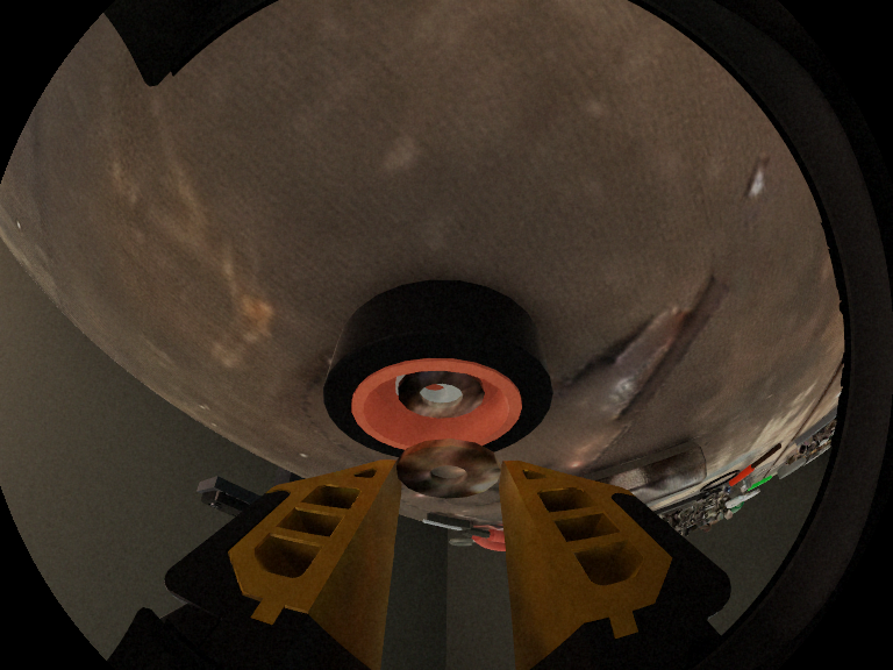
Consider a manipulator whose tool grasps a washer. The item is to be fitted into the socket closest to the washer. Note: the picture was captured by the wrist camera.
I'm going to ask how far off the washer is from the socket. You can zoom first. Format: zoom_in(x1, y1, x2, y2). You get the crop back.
zoom_in(310, 290, 600, 580)
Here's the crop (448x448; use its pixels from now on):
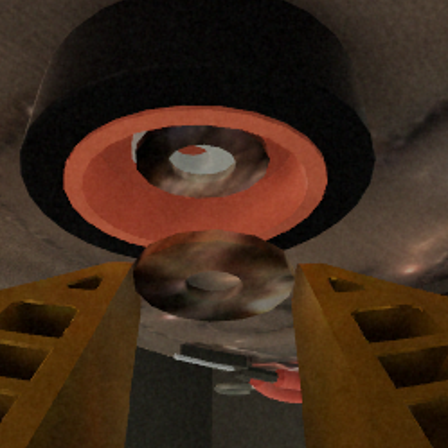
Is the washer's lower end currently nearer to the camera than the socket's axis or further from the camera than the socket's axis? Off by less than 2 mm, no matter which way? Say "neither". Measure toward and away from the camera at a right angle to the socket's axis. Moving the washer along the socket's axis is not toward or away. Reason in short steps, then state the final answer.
Leading end at (213, 276), socket at (193, 197)
Gap along the axis ≈ 14.1 mm
Pushed straight in, it lands at (214, 212)
Its miss has a component of 15.1 px further from the camera
Scale that way ≈ 2.48 px/mm
Offset = 15.1 / 2.48 = 6.1 mm
Final answer: further
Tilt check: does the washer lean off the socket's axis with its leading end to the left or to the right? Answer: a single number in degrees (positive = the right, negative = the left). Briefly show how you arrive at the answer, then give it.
Leading end at (213, 276)
10 mm back along its center line: (212, 322)
If it were straight, that would be at (212, 325)
The difference has a component of 0.4 px to the left
At about 5.64 px/mm, that's 0.4 / 5.64 = 0.1 mm
Its rear end leans asin(0.1 / 10) = 1° that way, so its leading end points to the right
Final answer: 1
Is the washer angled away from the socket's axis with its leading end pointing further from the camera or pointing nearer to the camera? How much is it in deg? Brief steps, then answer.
If it were straight, the washer would be seen about 68° from end-on
It's seen about 58° from end-on
Its rear end leans 68 - 58 = 10° nearer to the camera, so its leading end points further from the camera
Final answer: further, 10°
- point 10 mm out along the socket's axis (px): (191, 243)
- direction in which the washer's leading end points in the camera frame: [0.01, -0.56, 0.83]
